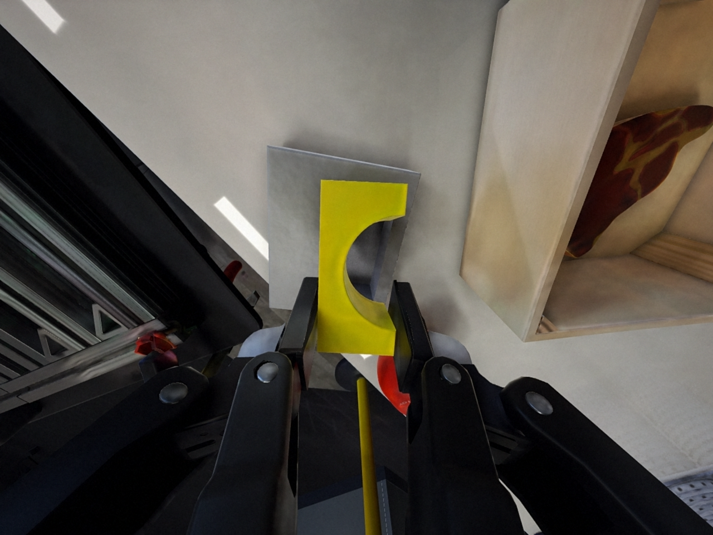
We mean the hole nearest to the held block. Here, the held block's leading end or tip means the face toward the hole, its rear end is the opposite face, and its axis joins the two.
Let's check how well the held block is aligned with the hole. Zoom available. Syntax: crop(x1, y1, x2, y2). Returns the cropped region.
crop(250, 100, 510, 360)
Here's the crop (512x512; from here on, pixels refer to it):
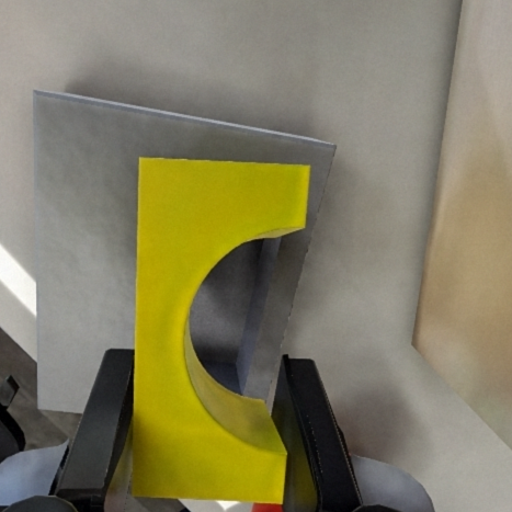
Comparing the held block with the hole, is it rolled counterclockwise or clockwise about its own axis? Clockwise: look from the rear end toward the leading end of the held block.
Counterclockwise
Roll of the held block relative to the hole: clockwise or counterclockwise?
Counterclockwise
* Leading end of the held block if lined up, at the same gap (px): (213, 317)
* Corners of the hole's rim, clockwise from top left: (171, 172), (292, 192), (242, 397), (145, 387)
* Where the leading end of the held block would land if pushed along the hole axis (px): (209, 300)
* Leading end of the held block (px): (211, 318)
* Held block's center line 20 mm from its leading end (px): (213, 330)
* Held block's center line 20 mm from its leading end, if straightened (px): (216, 360)
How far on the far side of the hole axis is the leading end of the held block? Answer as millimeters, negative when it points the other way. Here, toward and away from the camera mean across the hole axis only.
0.1
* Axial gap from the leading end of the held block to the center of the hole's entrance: 11.0 mm
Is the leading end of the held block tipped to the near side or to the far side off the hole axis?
Far side
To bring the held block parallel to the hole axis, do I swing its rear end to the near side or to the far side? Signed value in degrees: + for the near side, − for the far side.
-19
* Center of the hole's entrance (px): (211, 299)
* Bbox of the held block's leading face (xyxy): [151, 188, 277, 436]
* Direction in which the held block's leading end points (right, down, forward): [-0.01, -0.16, 0.99]
